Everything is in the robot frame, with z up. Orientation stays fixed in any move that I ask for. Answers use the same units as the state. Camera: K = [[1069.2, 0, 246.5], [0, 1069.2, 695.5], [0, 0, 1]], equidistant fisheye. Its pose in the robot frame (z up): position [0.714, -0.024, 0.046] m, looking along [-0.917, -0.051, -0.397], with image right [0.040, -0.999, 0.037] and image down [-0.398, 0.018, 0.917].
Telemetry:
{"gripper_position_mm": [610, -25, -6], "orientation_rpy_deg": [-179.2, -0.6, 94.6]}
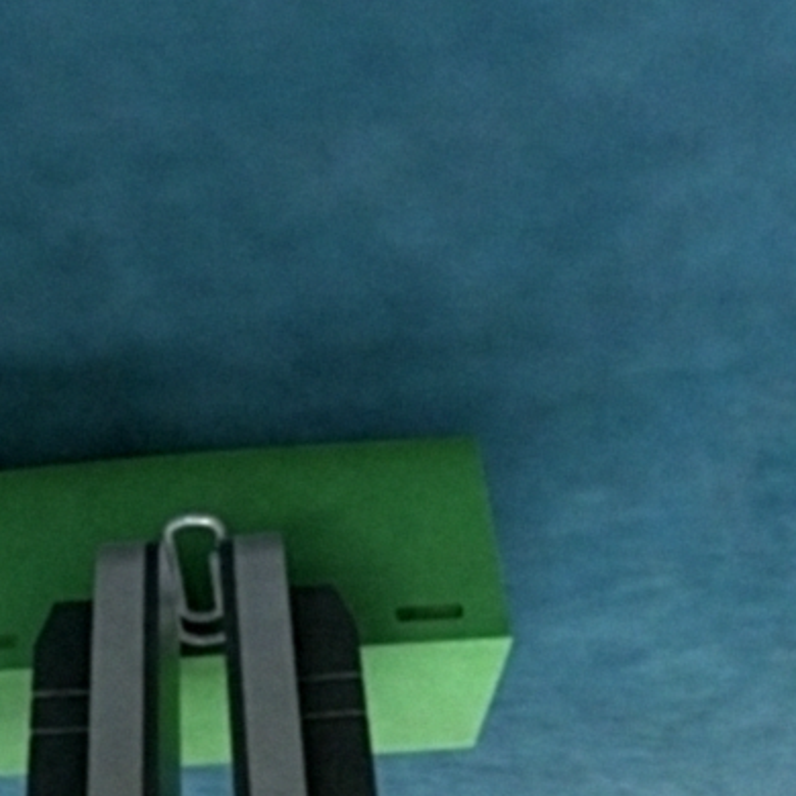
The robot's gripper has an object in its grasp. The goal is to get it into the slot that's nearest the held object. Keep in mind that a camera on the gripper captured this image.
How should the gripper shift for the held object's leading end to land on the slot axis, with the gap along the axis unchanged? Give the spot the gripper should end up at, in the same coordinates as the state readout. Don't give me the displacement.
[610, -25, -8]
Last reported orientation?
[-179.2, -0.6, 94.6]
